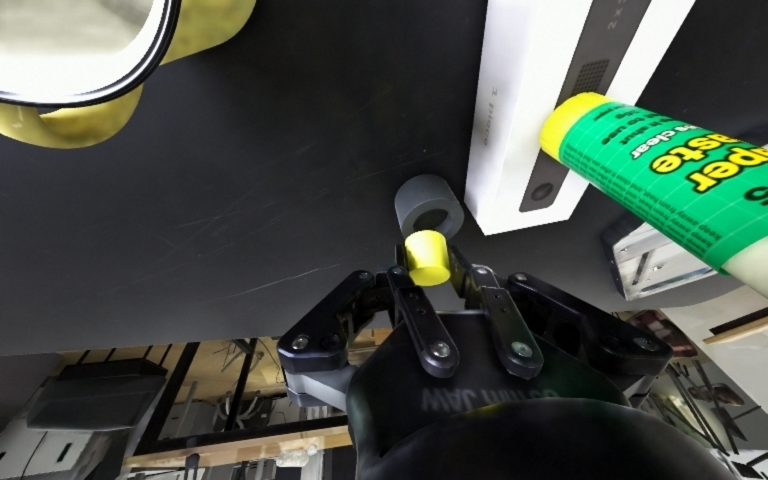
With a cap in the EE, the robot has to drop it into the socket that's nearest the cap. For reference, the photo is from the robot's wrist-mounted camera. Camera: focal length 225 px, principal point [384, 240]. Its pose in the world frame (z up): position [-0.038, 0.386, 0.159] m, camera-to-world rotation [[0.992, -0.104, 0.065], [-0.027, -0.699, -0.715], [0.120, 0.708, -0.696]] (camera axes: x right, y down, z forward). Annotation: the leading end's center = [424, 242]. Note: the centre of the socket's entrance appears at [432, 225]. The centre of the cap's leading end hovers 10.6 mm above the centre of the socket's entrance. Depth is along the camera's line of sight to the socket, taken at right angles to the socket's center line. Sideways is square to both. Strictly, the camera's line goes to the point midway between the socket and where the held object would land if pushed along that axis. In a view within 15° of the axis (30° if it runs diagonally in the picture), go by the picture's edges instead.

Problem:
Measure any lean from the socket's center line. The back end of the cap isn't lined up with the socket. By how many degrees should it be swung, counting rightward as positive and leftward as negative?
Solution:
+10°
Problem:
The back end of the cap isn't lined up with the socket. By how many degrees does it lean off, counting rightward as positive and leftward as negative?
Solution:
-10°
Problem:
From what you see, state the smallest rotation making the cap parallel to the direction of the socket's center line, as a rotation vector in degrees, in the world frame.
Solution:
[-8, 8, 0]
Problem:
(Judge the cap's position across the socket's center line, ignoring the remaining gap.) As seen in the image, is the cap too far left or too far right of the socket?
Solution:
Too far left
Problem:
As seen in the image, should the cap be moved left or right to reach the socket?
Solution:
Right
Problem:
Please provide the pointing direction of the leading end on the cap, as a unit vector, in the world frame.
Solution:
[0.14, 0.13, -0.98]
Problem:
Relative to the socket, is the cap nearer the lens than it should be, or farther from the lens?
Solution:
Farther
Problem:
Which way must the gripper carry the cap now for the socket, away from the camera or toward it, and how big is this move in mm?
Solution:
Toward the camera, 4.2 mm.
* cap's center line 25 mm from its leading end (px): [428, 271]
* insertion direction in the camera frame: [-0.12, -0.71, 0.70]
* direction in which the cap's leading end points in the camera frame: [0.02, -0.80, 0.60]
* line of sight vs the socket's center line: 46 degrees
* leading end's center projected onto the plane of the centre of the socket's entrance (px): [421, 233]
